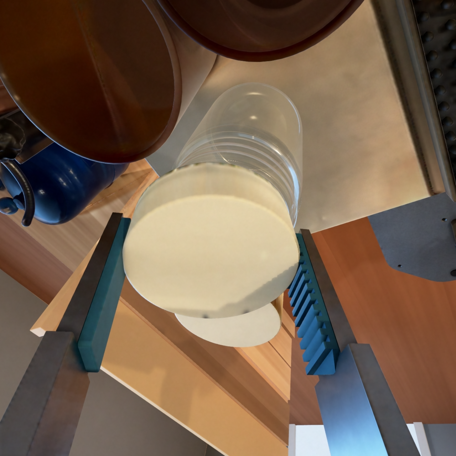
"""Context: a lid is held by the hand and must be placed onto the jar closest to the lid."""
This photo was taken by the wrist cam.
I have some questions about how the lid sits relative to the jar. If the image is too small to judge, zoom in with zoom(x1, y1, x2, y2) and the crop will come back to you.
zoom(110, 110, 350, 350)
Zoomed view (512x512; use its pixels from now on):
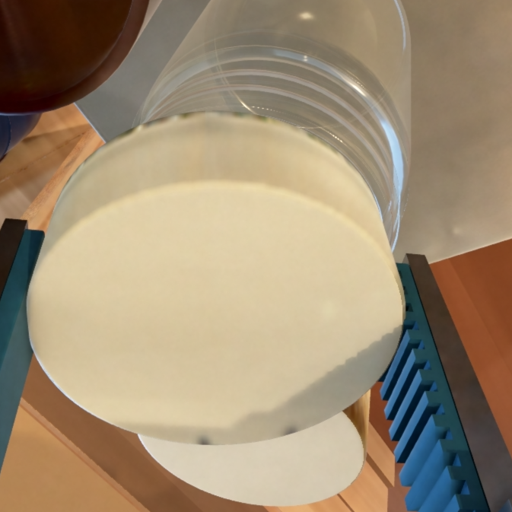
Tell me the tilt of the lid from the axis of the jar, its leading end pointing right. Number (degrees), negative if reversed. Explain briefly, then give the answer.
Leading end at [218, 257]
20 mm back along its center line: [218, 337]
If it were straight, that would be at [191, 335]
The difference has a component of 26.6 px right
At about 6.12 px/mm, that's 26.6 / 6.12 = 4.3 mm
Its back end leans asin(4.3 / 20) = 12° that way, so its leading end points left
Answer: -12
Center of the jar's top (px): [248, 232]
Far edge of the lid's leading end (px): [186, 362]
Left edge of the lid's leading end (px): [50, 227]
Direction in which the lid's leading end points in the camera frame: [-0.04, -0.64, 0.76]
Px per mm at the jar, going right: 5.1
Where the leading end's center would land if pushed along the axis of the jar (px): [228, 229]
